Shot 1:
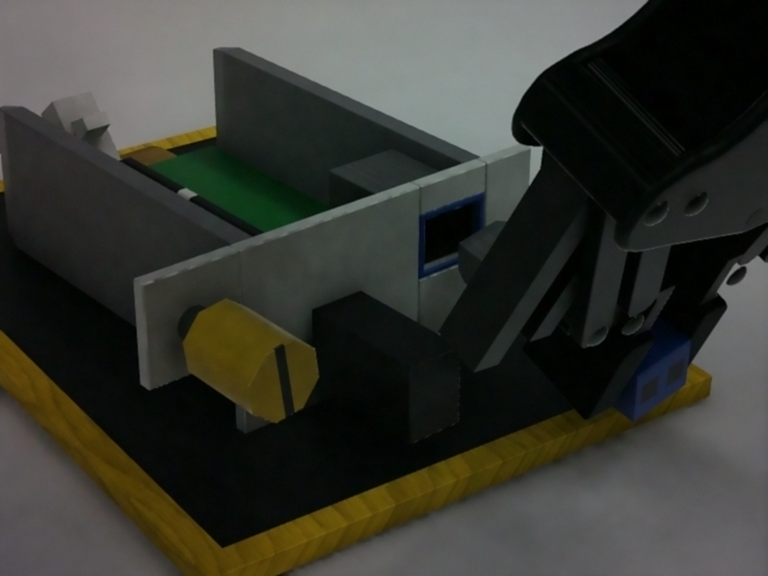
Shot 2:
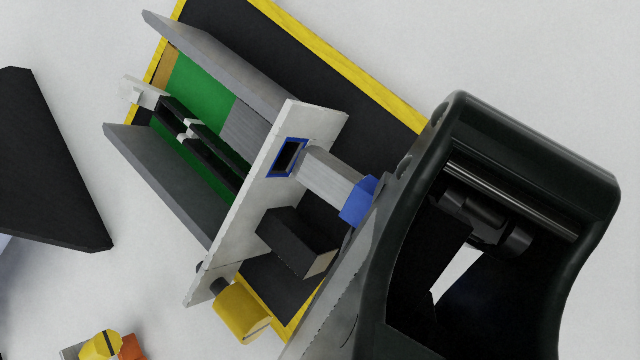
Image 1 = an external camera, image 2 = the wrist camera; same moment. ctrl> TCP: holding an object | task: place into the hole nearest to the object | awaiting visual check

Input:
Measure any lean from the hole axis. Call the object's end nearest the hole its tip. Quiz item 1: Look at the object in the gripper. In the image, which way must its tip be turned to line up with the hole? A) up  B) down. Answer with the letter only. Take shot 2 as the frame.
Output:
A
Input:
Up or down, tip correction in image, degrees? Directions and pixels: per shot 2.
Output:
Up 5°
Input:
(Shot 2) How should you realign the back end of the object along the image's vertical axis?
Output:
Tilt it down
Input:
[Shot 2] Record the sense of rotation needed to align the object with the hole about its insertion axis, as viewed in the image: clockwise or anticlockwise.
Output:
clockwise
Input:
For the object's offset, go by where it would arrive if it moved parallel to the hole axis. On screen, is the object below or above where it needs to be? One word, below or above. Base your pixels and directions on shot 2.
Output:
above
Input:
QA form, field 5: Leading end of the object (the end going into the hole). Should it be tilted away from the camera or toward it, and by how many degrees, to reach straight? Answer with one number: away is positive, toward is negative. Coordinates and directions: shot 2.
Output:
10°
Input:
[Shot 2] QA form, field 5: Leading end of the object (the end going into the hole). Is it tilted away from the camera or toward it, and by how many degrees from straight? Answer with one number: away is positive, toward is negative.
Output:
-10°
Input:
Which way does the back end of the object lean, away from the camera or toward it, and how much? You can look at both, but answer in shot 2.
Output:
Away from the camera, 10 degrees.
